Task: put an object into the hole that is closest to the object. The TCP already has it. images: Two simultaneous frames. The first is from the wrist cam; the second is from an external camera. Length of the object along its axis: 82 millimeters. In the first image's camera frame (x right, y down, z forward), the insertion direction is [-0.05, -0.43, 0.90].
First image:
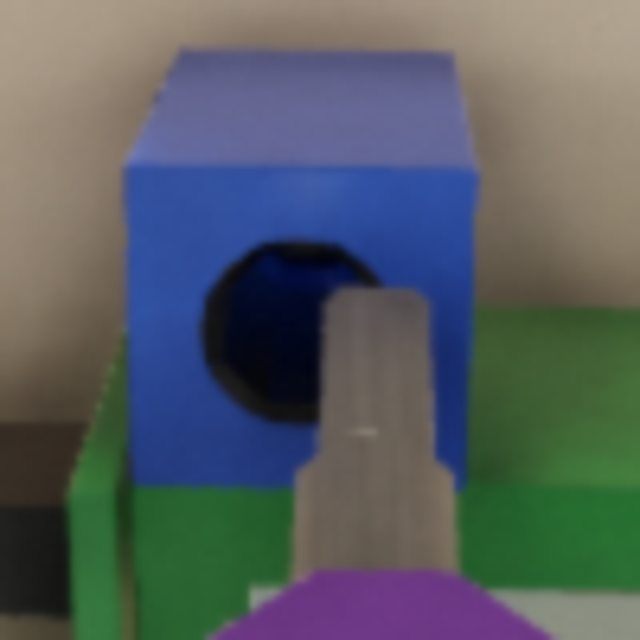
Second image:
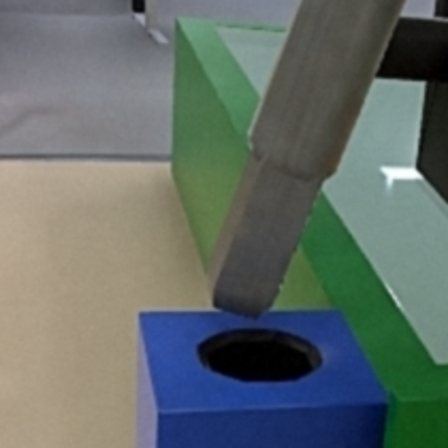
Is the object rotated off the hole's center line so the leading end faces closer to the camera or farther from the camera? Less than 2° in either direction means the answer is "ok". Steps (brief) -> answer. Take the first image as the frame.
If it were straight, the object would be seen about 18° from end-on
It's seen about 35° from end-on
Its tail end leans 35 - 18 = 17° farther from the camera, so its leading end points closer to the camera
So: closer

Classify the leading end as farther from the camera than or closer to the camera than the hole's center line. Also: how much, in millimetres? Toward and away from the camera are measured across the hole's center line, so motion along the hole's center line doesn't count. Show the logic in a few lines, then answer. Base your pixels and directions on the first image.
The first image: leading end at (376, 317), hole at (298, 334)
The second image: leading end at (232, 305), hole at (260, 354)
Let g be the gap along the axis, d the offset away from the first image's camera, and s the offset to the right in the first image
s ≈ 6.1 mm
In the first image it looks -1.9 mm out along the axis: 0.33 g + 0.94 d - 0.05 s = -1.9
In the second image it looks 6.2 mm out along the axis: 0.9 g + 0.07 d + 0.43 s = 6.2
Solving: g = 4.2 mm, d = -3.2 mm
So: 3.2 mm closer
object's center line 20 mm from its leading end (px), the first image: (375, 480)
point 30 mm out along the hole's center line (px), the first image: (284, 478)
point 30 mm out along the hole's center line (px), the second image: (275, 128)
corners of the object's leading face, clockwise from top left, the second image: (202, 287), (253, 301), (261, 323), (209, 309)
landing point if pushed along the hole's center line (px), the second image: (230, 334)
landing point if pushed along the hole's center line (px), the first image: (376, 301)
